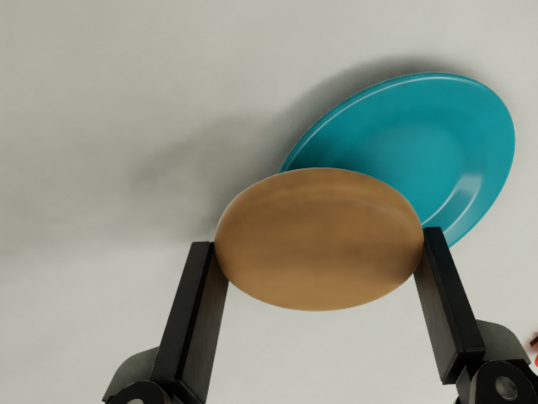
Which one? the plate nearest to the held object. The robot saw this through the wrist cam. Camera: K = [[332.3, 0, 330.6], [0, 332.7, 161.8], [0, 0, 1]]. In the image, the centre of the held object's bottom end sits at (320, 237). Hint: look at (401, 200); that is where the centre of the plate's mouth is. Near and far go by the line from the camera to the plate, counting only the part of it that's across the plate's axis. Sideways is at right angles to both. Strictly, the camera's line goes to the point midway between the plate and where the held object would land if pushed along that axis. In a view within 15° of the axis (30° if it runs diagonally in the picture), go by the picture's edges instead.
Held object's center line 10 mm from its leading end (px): (320, 263)
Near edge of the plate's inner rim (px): (365, 107)
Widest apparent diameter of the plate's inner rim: 243 px
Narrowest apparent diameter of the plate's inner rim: 159 px
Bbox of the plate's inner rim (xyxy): [284, 89, 506, 277]
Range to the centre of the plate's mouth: 13.2 cm
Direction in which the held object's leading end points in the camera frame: [-0.03, -0.63, 0.77]
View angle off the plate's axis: 51°
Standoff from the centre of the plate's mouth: 9.8 mm
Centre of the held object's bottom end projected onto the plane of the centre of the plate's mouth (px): (312, 217)
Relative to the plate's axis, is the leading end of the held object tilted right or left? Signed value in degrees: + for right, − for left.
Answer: 15
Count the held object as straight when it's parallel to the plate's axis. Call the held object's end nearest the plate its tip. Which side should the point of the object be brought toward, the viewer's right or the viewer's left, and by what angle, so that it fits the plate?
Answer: The viewer's left, 15°
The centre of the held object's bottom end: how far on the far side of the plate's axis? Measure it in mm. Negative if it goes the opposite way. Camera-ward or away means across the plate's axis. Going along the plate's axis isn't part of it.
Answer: -14.4
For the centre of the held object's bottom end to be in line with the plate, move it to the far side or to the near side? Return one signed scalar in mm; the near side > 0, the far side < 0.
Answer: -14.4
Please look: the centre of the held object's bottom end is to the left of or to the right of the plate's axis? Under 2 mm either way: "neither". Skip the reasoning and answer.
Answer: Left
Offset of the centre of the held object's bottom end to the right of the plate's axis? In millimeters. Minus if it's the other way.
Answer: -31.9
